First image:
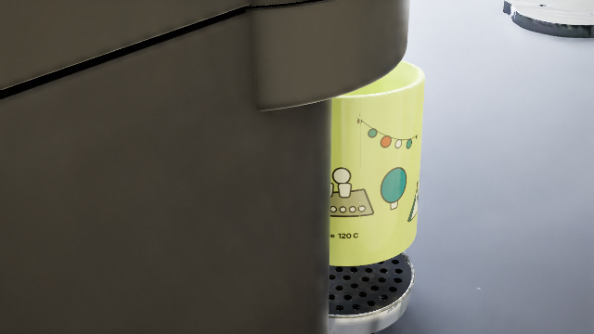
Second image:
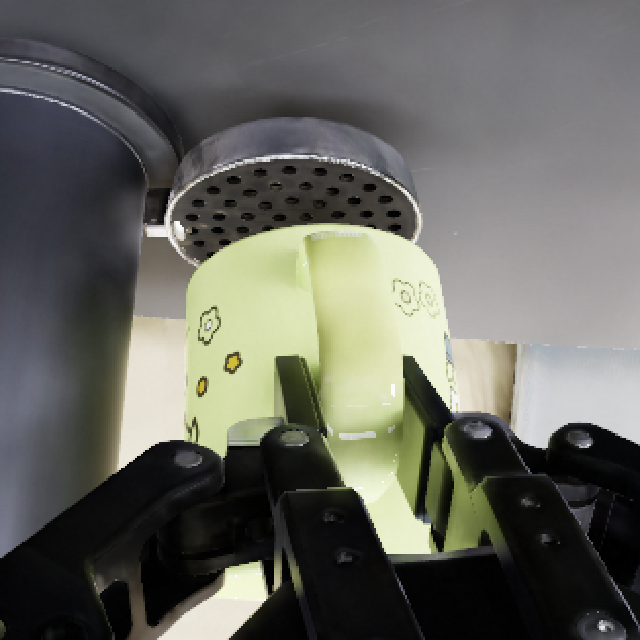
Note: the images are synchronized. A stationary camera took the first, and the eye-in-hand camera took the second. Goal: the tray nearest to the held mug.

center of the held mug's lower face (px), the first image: (344, 230)
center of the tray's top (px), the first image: (336, 271)
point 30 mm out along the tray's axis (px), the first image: (337, 229)
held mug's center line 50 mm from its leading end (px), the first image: (344, 151)
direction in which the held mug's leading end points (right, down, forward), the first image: [0.03, 0.92, 0.40]
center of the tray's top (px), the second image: (282, 232)
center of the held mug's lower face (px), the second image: (313, 292)
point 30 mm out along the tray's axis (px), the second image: (281, 311)
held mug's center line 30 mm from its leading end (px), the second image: (318, 376)
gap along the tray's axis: 23.4 mm
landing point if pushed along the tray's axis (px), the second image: (312, 231)
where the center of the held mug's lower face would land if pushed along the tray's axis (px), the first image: (344, 262)
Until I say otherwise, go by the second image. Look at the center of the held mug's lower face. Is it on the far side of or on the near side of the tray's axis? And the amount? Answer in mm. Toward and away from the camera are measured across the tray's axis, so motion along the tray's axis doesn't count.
near side, 0.8 mm
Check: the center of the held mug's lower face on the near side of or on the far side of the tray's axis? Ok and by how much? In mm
near side, 0.8 mm
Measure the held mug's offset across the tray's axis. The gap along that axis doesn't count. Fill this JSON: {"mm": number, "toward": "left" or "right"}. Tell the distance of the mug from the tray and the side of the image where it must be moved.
{"mm": 10.4, "toward": "left"}
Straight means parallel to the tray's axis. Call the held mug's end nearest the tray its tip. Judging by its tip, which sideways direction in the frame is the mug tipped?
Left
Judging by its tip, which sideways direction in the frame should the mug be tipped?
Right
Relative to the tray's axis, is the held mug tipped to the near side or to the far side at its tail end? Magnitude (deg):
near side, 4°
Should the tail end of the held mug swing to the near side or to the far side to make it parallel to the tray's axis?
far side
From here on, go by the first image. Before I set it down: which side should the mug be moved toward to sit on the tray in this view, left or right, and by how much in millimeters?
Left, 4.5 millimeters
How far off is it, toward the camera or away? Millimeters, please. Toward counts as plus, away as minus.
-9.4 mm
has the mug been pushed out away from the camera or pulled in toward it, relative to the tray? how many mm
pushed out away from the camera, 9.4 mm
